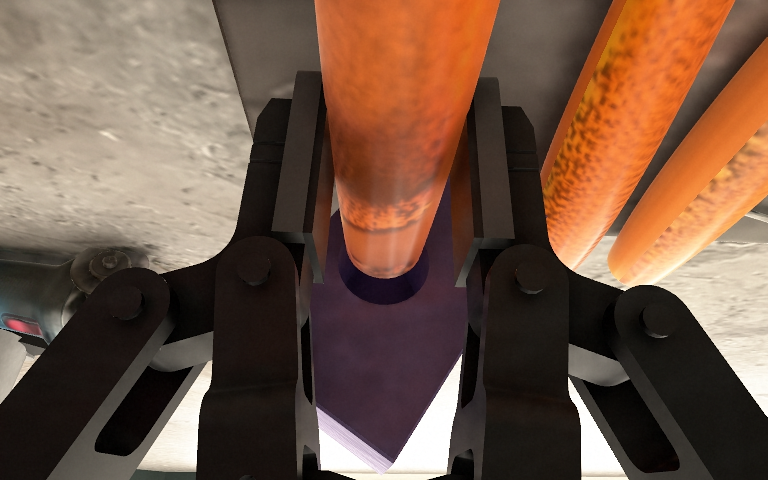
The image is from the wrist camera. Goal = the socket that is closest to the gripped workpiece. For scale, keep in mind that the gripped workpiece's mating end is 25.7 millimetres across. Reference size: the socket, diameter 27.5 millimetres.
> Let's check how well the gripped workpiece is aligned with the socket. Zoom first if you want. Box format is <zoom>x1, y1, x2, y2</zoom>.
<zoom>260, 20, 610, 370</zoom>
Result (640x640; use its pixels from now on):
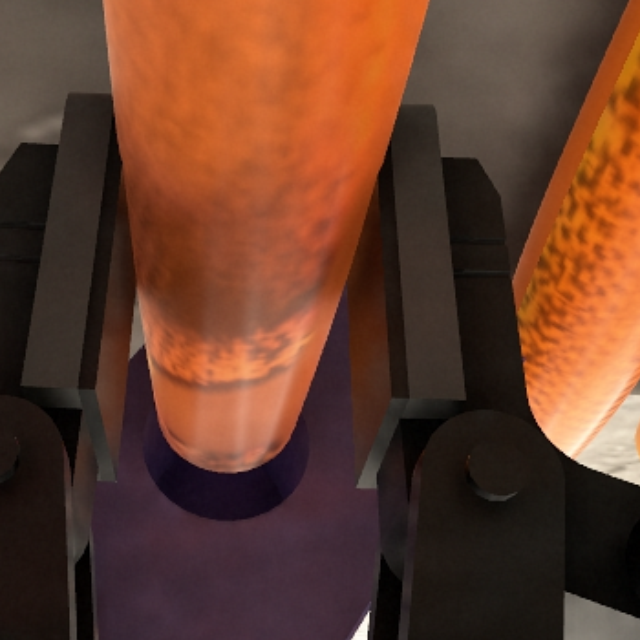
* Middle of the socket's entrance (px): (226, 441)
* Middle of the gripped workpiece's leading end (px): (226, 412)
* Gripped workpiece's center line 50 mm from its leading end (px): (243, 222)
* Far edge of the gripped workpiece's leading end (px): (234, 353)
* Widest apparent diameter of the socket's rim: 168 px
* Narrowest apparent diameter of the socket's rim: 151 px
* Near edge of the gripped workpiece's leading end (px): (218, 475)
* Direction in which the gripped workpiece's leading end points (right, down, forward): [-0.04, 0.45, 0.89]
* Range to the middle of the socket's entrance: 15.5 cm
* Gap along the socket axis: 2.4 mm
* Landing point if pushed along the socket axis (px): (225, 419)

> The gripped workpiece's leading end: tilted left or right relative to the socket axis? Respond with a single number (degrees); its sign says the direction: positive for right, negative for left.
1

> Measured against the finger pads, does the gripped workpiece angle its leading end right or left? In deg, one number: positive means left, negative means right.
1

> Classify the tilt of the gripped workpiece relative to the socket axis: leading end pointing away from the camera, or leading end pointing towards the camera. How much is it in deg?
0°

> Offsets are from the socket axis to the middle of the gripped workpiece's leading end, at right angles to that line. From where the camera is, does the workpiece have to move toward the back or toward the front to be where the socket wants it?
front

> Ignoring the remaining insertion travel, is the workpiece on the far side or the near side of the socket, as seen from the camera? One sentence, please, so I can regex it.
It is on the far side.
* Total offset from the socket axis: 4.1 mm
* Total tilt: 1°
